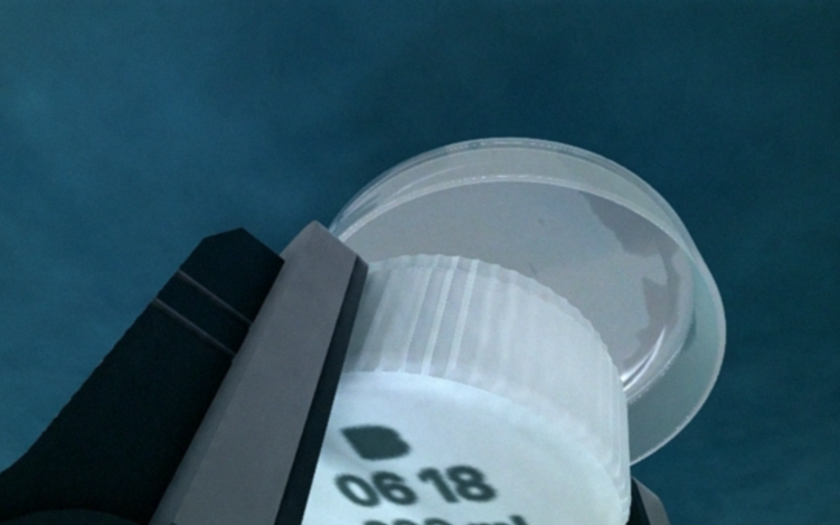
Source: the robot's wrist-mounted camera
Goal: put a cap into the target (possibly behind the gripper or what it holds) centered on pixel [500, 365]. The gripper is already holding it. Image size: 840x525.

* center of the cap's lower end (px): (451, 375)
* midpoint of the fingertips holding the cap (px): (438, 443)
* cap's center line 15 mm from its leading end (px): (428, 482)
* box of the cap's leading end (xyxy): [303, 251, 615, 467]
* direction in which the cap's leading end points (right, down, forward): [0.22, -0.62, 0.75]
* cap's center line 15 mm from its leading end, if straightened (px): (447, 477)
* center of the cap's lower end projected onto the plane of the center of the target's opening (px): (454, 328)

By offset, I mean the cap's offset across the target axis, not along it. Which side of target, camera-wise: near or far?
Near.

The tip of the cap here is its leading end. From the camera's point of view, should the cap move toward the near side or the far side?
Toward the far side.

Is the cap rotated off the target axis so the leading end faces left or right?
right

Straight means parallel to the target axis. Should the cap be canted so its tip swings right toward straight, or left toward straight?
Left

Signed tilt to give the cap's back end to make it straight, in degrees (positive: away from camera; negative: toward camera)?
-4°

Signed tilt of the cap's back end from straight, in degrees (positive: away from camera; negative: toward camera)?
+4°
